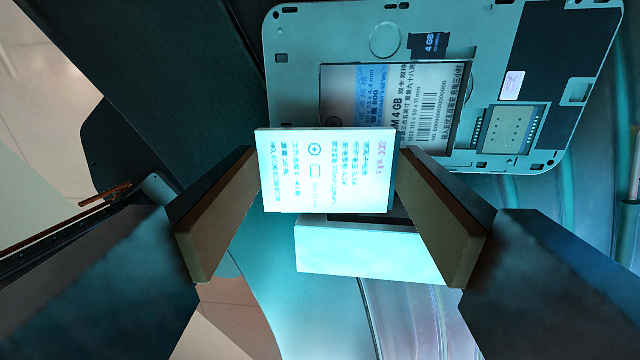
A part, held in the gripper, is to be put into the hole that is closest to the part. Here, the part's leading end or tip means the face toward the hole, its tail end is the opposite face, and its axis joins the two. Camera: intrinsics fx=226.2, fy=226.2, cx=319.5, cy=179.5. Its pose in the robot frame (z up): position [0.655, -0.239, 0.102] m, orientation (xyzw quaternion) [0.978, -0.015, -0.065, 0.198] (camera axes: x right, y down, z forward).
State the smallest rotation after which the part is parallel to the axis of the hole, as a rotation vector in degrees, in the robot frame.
[1, 0, 0]
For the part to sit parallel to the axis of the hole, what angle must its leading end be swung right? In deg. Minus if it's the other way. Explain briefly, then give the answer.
Leading end at (327, 210)
30 mm back along its center line: (326, 137)
If it were straight, that would be at (326, 137)
The difference has a component of 0.2 px left
At about 2.76 px/mm, that's 0.2 / 2.76 = 0.1 mm
Its tail end leans asin(0.1 / 30) = 0° that way
=> 0
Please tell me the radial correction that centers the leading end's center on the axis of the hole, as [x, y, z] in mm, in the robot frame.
[25.7, -1.0, -0.6]
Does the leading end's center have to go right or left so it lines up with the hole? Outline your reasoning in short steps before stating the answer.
Leading end at (327, 210), hole at (390, 220)
Gap along the axis ≈ 3.9 mm
Pushed straight in, it lands at (327, 218)
Its miss has a component of 63.5 px left
Scale that way ≈ 2.48 px/mm
Offset = 63.5 / 2.48 = 25.6 mm
=> right
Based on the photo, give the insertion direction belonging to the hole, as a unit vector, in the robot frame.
[-0.04, -1.00, 0.00]
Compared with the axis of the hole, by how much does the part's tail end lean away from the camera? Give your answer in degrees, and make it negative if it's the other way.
1
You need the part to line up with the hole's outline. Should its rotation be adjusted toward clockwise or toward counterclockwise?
It should be adjusted toward clockwise.
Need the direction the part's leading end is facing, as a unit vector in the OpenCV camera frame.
[0.02, 0.92, 0.38]
